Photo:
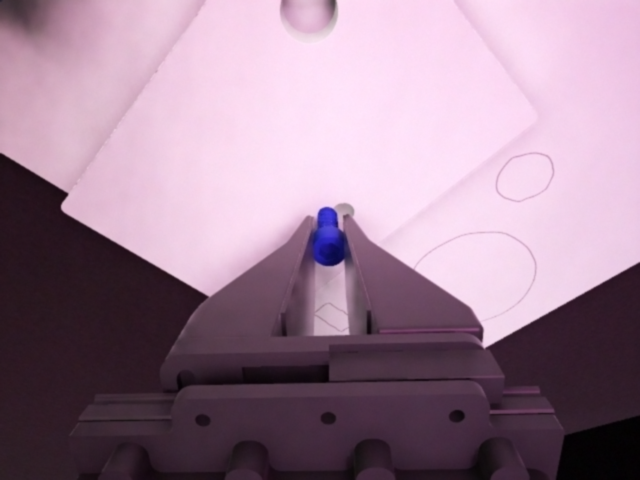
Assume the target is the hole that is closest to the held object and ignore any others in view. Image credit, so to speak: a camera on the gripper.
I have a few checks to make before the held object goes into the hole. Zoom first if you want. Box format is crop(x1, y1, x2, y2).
crop(290, 180, 390, 280)
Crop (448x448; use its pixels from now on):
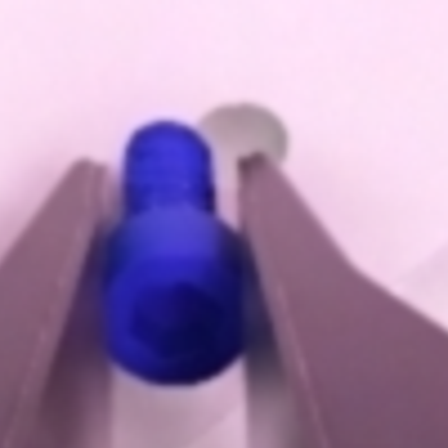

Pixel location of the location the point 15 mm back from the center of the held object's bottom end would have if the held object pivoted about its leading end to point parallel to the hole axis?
x=174, y=261

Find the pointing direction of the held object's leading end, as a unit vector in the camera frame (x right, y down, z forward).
[-0.01, -0.50, 0.87]

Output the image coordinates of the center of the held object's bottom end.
x=167, y=159

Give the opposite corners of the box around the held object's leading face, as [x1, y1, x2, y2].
[122, 119, 212, 199]

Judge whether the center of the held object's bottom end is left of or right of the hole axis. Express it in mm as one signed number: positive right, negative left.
-6.4

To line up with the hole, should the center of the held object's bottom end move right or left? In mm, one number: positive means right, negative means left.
6.4

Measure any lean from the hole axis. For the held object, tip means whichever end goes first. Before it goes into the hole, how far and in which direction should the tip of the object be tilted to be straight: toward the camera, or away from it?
7.9° toward the camera

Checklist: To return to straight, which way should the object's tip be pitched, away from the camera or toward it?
The tip should be pitched 7.9° toward the camera.

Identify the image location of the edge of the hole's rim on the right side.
x=287, y=141

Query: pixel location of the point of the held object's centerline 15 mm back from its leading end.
x=171, y=240

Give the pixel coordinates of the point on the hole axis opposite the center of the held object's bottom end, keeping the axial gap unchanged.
x=239, y=154

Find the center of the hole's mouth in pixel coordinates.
x=238, y=146

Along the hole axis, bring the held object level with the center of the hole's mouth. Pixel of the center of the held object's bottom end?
x=166, y=151

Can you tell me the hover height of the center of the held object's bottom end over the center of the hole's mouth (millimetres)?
1.3

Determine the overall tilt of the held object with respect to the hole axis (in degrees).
7.9
